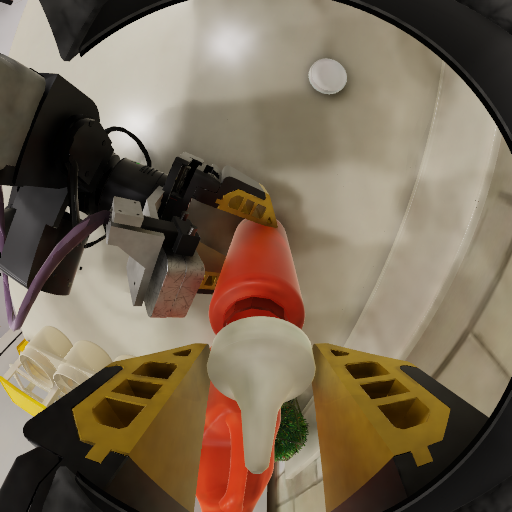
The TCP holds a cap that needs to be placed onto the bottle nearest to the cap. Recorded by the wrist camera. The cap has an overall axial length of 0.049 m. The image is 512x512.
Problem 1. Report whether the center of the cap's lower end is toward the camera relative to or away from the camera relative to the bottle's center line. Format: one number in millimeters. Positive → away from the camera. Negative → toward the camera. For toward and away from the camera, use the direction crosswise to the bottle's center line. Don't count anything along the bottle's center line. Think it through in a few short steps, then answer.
Leading end at x=261, y=354, bottle at x=255, y=334
Gap along the axis ≈ 26.0 mm
Pushed straight on, it lands at x=262, y=316
Its miss has a component of 18.1 px toward the camera
Scale that way ≈ 1.56 px/mm
Offset = 18.1 / 1.56 = 11.6 mm
Answer: -11.6

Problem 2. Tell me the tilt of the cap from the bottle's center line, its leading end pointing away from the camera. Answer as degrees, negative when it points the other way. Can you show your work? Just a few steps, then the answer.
If it were straight, the cap would be seen about 45° from end-on
It's seen about 45° from end-on
Its tail end leans 45 - 45 = 0°
Answer: 0
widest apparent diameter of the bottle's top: 67 px
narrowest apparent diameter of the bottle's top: 50 px
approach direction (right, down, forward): [0.03, -0.39, 0.92]
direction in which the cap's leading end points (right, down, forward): [0.04, -0.38, 0.92]
